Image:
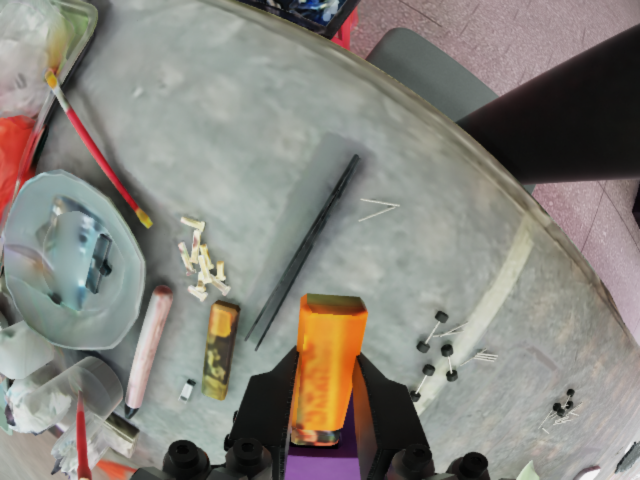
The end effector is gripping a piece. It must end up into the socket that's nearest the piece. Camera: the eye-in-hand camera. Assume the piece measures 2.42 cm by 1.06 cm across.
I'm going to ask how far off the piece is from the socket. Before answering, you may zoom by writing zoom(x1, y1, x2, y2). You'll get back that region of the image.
zoom(120, 210, 390, 480)
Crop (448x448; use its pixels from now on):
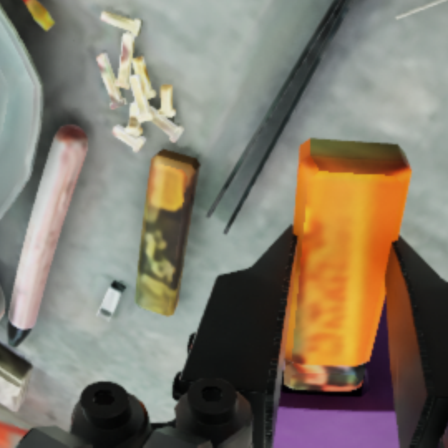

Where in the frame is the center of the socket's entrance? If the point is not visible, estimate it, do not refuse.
(322, 379)

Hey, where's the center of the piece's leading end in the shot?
(321, 380)

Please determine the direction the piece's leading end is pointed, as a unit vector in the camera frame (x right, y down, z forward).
[-0.10, 0.96, 0.27]

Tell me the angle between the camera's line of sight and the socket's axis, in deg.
45°

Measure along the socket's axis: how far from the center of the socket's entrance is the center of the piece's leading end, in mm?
2 mm

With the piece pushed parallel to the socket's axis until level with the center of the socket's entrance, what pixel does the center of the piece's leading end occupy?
(321, 384)

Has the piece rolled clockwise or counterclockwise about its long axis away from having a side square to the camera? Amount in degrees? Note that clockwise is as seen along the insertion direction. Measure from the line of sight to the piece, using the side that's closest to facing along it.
Counterclockwise, 8°

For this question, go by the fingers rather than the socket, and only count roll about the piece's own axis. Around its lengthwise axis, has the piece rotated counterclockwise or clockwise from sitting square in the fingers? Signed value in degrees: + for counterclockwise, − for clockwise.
4

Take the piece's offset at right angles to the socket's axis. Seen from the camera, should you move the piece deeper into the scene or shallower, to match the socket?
Deeper

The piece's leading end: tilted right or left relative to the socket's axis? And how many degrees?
Left, 1°

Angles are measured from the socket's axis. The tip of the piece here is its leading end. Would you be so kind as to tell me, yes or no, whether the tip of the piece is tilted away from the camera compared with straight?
Yes

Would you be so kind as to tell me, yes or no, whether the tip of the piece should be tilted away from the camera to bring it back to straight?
No
